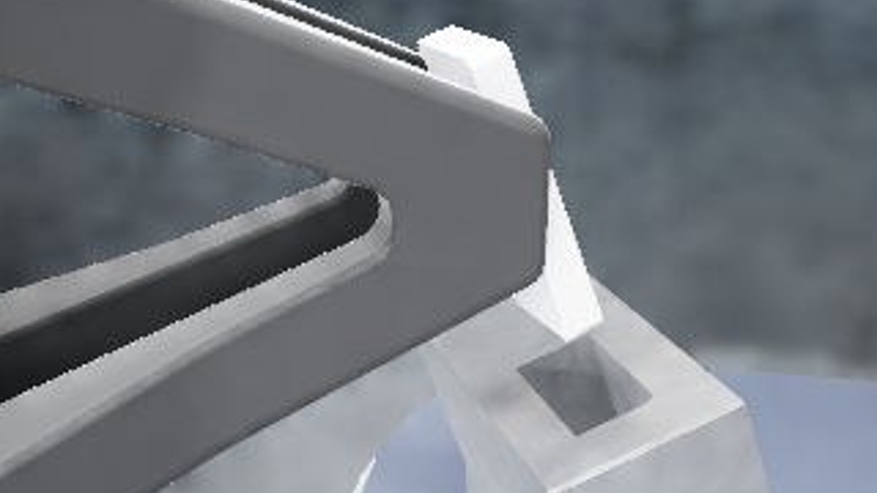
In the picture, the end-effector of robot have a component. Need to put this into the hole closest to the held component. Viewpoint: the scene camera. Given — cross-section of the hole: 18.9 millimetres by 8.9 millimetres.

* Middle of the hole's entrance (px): [582, 382]
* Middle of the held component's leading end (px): [559, 313]
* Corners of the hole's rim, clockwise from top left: [515, 368], [588, 334], [657, 398], [575, 436]
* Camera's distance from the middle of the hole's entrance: 14.4 cm
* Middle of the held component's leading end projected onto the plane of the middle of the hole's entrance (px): [586, 390]
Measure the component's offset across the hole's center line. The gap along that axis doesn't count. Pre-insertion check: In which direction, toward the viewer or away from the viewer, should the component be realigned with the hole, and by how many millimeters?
Away from the viewer, 1.8 mm
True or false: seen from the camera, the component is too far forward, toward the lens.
True
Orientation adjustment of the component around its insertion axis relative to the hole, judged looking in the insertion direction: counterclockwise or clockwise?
clockwise
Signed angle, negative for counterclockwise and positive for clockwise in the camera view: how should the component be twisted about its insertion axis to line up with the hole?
4°
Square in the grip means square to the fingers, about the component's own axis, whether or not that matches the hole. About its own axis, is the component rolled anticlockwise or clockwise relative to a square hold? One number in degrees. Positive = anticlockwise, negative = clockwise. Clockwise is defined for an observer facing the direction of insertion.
+5
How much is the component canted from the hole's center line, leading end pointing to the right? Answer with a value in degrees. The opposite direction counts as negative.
+1
